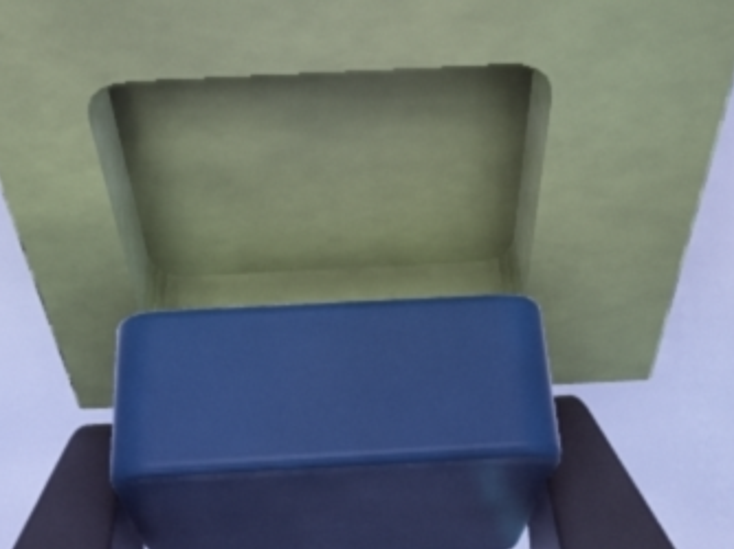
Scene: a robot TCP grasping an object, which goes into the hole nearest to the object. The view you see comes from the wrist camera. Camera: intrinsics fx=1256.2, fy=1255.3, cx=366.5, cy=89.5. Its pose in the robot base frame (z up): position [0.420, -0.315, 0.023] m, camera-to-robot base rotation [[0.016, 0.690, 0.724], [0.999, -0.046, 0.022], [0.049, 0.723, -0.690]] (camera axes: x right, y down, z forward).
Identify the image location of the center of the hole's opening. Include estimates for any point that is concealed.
x=328, y=219
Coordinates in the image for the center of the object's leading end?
x=331, y=374
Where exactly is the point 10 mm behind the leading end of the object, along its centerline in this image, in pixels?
x=336, y=495
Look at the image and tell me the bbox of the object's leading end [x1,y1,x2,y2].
[110, 289, 546, 442]
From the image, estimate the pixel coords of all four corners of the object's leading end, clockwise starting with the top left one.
x=110, y=309, x=546, y=289, x=499, y=424, x=162, y=442
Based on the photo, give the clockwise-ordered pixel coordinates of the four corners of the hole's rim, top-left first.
x=79, y=83, x=556, y=61, x=521, y=325, x=147, y=344
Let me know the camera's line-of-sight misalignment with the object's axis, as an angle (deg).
70
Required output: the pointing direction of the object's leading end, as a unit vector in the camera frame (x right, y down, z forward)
[-0.06, -0.84, 0.54]
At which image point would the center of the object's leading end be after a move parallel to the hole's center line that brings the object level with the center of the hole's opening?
x=328, y=304
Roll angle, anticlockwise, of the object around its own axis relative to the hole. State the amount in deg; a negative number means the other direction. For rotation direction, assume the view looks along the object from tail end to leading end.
-1
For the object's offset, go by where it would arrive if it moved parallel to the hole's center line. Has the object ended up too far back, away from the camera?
Yes
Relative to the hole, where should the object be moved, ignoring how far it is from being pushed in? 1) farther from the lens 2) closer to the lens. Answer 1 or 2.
2
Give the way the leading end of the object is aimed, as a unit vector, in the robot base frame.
[-0.19, -0.01, -0.98]
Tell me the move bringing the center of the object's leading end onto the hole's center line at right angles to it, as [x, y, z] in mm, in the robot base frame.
[-12.1, 0.4, 0.0]
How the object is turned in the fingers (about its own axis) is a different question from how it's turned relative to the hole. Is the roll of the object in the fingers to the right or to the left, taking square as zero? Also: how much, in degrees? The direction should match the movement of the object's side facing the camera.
1 deg right
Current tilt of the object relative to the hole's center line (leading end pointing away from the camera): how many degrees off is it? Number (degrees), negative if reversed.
-11
